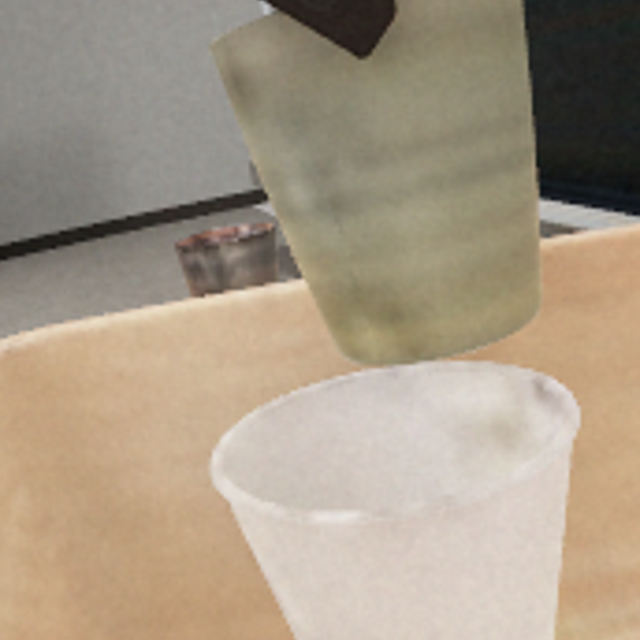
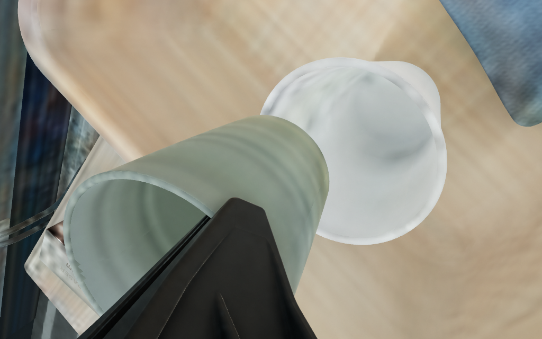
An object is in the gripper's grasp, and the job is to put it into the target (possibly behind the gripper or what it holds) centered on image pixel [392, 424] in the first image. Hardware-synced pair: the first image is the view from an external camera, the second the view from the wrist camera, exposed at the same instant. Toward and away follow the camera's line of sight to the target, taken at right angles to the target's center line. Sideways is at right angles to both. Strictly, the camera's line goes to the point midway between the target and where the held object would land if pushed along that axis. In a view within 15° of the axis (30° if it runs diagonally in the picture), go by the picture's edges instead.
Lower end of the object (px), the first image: (440, 330)
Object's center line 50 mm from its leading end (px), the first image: (395, 138)
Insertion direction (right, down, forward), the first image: [0.13, 0.96, 0.26]
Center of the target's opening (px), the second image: (340, 158)
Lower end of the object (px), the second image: (273, 169)
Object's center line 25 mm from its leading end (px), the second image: (248, 196)
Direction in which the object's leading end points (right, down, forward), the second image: [0.42, -0.43, 0.80]
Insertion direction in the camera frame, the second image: [0.47, -0.35, 0.81]
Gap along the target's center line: 14.4 mm
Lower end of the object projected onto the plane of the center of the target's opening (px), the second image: (287, 159)
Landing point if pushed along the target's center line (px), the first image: (448, 383)
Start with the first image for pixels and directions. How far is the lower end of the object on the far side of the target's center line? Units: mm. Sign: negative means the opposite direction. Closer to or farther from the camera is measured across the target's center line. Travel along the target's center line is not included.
21.8
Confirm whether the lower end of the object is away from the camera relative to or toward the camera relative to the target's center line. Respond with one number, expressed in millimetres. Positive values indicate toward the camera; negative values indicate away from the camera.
-21.8
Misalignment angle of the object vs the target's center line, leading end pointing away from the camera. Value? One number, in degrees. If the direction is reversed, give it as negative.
-1.0
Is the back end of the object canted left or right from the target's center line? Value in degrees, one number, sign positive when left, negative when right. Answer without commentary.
5.1
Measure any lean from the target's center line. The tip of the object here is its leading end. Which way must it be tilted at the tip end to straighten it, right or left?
left
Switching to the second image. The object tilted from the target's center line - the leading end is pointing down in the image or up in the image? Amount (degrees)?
Up, 5.1°
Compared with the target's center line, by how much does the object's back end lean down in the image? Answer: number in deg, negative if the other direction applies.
5.1
